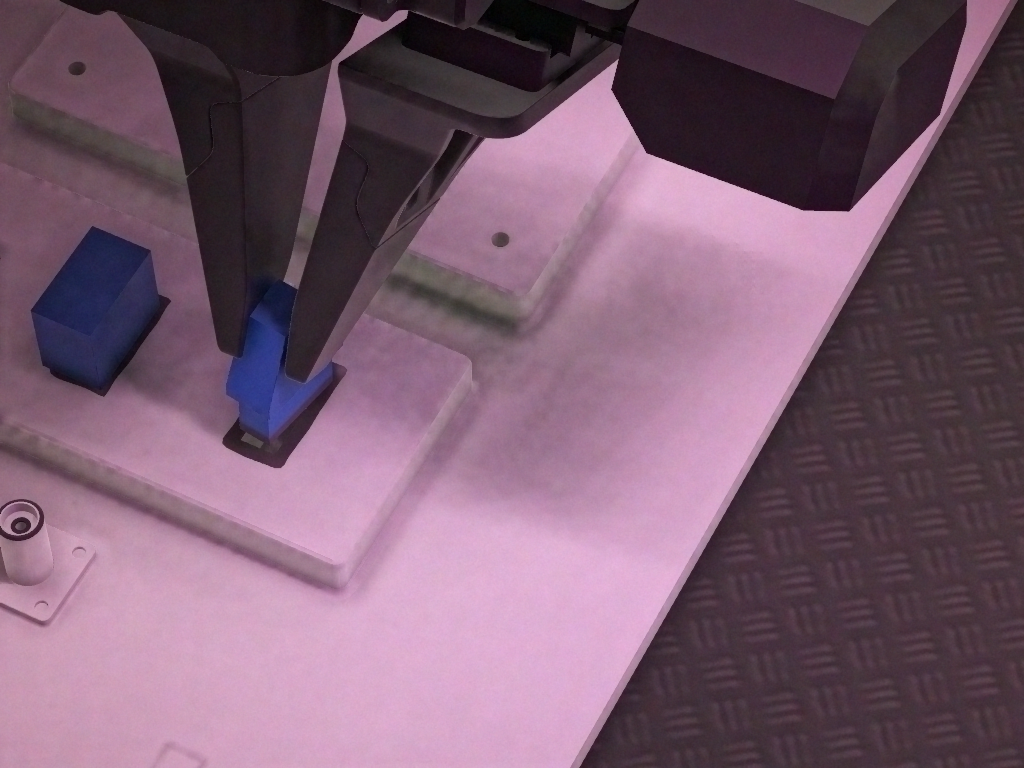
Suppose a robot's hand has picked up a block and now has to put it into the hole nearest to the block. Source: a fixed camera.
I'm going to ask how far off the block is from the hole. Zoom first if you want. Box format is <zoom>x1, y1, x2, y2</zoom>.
<zoom>170, 230, 420, 480</zoom>
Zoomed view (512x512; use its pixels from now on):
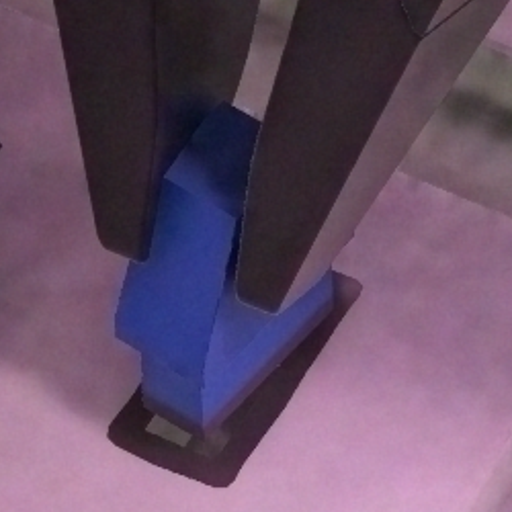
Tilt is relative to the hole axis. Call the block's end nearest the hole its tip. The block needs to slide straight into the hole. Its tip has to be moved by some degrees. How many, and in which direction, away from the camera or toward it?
4 degrees, away from the camera.
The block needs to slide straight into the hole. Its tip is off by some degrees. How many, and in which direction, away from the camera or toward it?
4 degrees, toward the camera.
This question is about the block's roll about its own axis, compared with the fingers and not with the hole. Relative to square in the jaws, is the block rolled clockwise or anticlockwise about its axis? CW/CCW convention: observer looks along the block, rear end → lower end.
clockwise
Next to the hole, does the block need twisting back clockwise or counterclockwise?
counterclockwise
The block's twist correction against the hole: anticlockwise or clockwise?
The twist correction is anticlockwise.
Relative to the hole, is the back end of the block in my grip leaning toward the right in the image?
Yes
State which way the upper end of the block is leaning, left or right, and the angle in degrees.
Right, 2 degrees
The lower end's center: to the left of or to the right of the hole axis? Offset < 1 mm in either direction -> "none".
none
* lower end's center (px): x=238, y=357
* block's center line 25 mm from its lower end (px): x=231, y=166
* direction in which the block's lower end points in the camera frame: [-0.02, 0.64, 0.77]
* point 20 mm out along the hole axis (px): x=219, y=225
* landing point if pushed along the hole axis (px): x=239, y=368
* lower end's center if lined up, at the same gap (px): x=232, y=350
